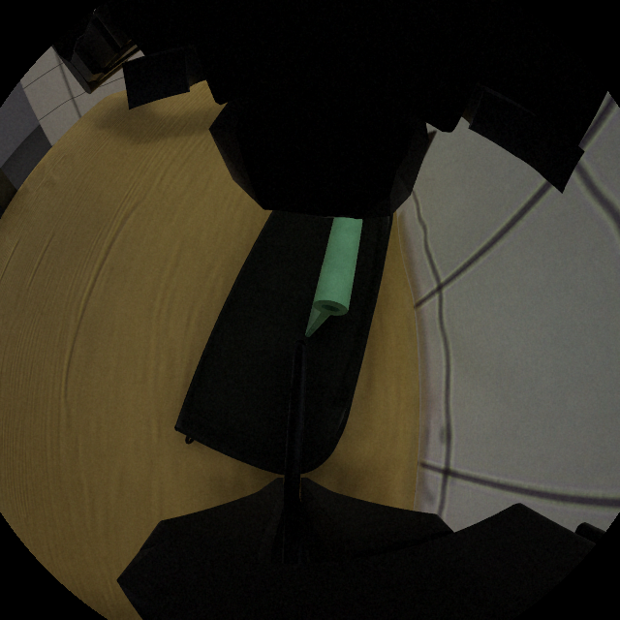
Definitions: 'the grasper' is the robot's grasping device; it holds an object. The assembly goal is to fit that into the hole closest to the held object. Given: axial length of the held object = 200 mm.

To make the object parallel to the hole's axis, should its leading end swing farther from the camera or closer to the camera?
farther

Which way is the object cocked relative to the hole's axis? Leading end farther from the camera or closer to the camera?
closer
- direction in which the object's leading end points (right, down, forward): [0.07, -0.99, 0.10]
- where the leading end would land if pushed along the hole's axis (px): [308, 309]
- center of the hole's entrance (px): [330, 308]

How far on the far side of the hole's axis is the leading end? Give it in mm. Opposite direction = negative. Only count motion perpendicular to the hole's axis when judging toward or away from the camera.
5.9

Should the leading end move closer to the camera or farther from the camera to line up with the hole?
closer
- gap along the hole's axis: 12.9 mm
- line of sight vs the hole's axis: 66 deg
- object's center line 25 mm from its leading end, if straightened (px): [284, 403]

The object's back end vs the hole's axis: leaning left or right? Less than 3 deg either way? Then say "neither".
right
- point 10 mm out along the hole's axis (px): [325, 332]
